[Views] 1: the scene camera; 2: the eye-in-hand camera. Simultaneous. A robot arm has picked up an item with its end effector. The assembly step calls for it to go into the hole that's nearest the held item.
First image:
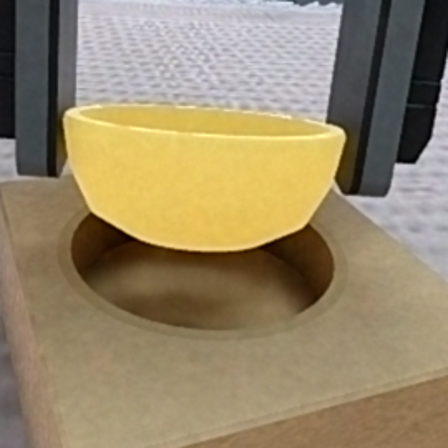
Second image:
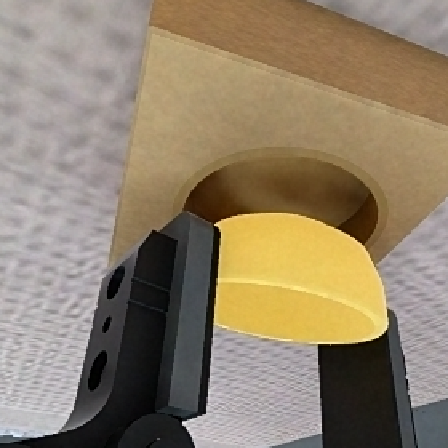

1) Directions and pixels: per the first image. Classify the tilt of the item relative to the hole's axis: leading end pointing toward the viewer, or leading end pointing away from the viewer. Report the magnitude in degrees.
toward, 15°
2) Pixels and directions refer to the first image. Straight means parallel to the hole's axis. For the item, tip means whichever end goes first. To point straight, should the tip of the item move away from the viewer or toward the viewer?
away
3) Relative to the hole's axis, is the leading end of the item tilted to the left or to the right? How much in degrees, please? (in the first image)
right, 1°
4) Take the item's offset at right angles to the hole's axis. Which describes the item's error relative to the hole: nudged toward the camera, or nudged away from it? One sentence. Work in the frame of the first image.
It's nudged toward the camera.
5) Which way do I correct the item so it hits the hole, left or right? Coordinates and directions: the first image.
right
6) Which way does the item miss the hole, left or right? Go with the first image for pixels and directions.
left
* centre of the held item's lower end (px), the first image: [195, 229]
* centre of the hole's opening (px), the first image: [202, 244]
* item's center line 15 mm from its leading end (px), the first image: [201, 145]
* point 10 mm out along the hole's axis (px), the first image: [206, 195]
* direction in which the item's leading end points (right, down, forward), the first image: [-0.07, 1.00, 0.04]
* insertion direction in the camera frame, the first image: [-0.07, 0.95, 0.29]
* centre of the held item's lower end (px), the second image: [290, 238]
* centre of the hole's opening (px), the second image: [280, 225]
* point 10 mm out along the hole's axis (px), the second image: [281, 259]
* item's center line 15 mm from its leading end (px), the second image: [280, 297]
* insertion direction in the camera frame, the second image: [-0.03, -0.86, 0.52]
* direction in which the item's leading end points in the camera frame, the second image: [0.15, -0.93, 0.35]
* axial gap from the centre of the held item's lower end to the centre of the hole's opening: 4.1 mm
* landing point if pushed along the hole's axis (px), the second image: [289, 224]
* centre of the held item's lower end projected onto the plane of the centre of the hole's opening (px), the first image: [194, 249]
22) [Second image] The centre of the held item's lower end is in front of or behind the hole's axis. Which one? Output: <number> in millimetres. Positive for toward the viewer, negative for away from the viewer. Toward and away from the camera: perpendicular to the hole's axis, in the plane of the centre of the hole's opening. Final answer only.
0.2
